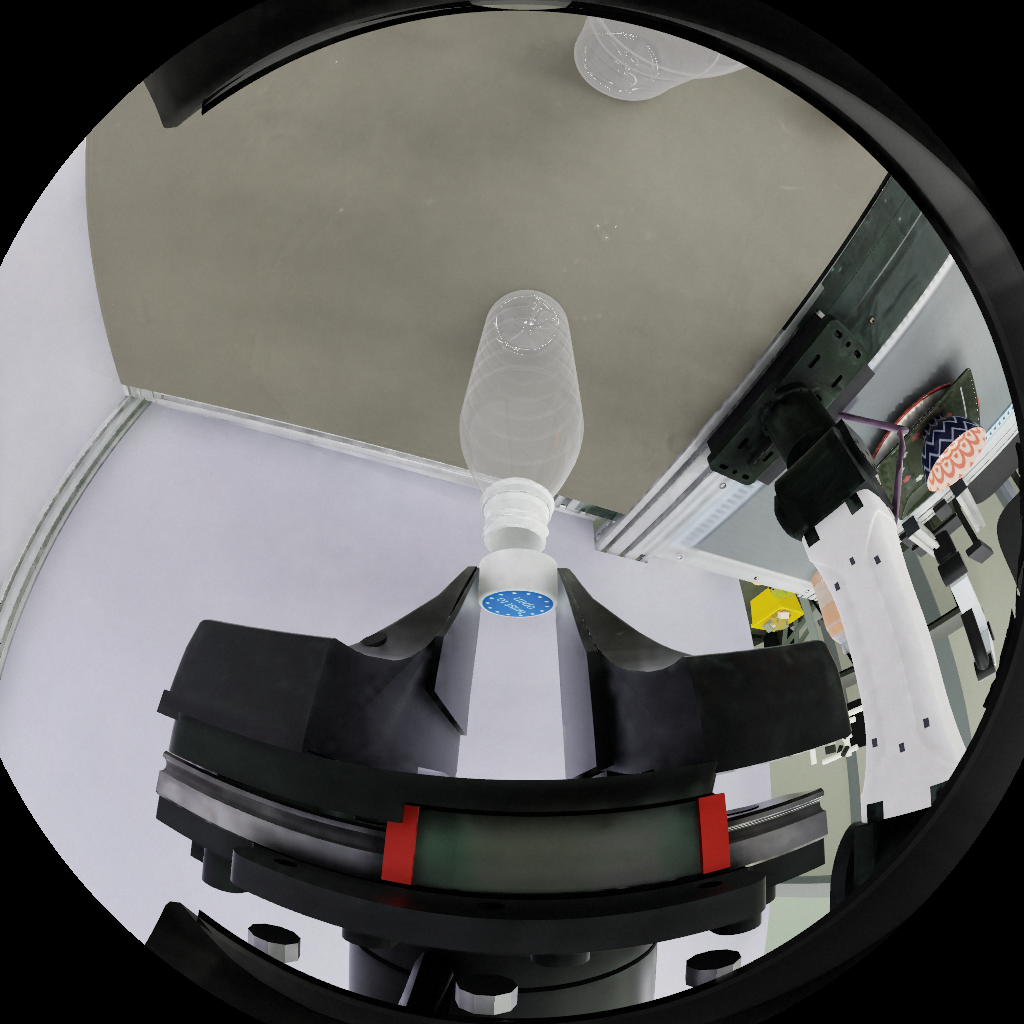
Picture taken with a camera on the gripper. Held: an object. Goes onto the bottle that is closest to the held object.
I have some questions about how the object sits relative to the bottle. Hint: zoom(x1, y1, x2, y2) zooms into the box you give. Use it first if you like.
zoom(460, 510, 580, 630)
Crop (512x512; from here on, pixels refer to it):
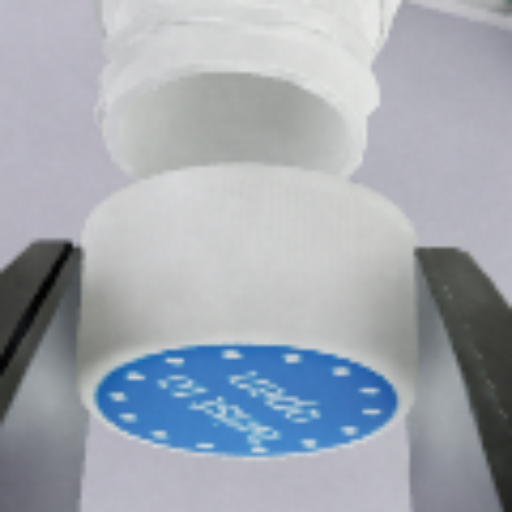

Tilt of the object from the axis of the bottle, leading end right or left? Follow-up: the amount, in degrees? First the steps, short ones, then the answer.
Leading end at (249, 246)
10 mm back along its center line: (247, 347)
If it were straight, that would be at (243, 344)
The difference has a component of 3.6 px right
At about 11.41 px/mm, that's 3.6 / 11.41 = 0.3 mm
Its rear end leans asin(0.3 / 10) = 2° that way, so its leading end points left
So: Left, 2°

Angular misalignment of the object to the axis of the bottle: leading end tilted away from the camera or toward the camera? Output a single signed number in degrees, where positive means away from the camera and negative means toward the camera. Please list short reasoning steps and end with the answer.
If it were straight, the object would be seen about 60° from end-on
It's seen about 63° from end-on
Its rear end leans 63 - 60 = 3° away from the camera, so its leading end points toward the camera
So: -3
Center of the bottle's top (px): (234, 143)
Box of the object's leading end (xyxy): [82, 162, 417, 317]
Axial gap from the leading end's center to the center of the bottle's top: 11.1 mm
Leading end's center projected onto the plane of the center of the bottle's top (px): (254, 145)
